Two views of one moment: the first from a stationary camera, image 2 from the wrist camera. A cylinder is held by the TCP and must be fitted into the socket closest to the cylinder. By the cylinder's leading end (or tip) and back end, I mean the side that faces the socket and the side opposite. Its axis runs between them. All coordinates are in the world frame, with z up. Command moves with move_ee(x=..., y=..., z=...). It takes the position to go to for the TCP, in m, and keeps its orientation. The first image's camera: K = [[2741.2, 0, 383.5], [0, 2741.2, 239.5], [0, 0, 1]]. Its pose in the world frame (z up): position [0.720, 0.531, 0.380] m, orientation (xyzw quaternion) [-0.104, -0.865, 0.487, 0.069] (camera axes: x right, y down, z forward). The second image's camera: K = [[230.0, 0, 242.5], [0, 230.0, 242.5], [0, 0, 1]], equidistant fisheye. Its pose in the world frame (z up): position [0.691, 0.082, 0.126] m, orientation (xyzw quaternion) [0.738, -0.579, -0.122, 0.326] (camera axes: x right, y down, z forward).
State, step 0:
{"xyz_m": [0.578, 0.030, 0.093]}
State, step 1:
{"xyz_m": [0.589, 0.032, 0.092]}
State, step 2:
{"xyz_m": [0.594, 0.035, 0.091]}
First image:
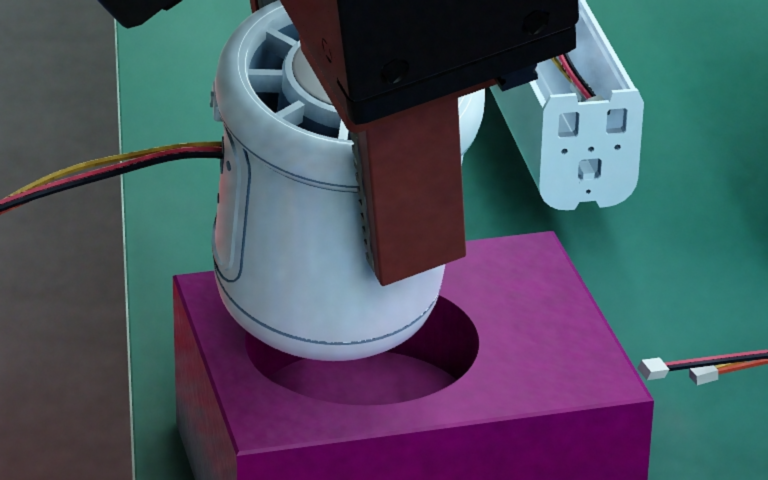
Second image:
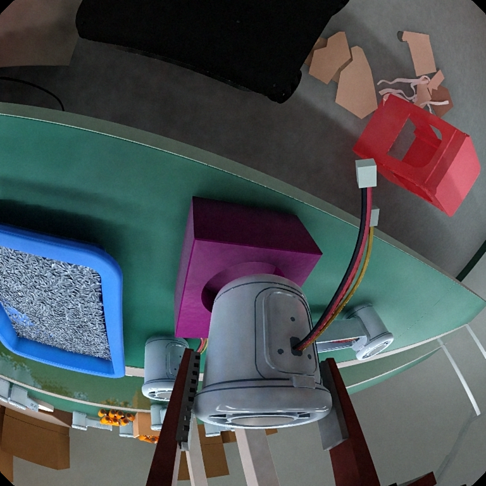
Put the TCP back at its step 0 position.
move_ee(x=0.578, y=0.030, z=0.093)

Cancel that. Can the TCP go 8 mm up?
move_ee(x=0.594, y=0.035, z=0.099)

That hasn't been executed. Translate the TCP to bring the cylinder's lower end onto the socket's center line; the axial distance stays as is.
move_ee(x=0.586, y=0.039, z=0.091)
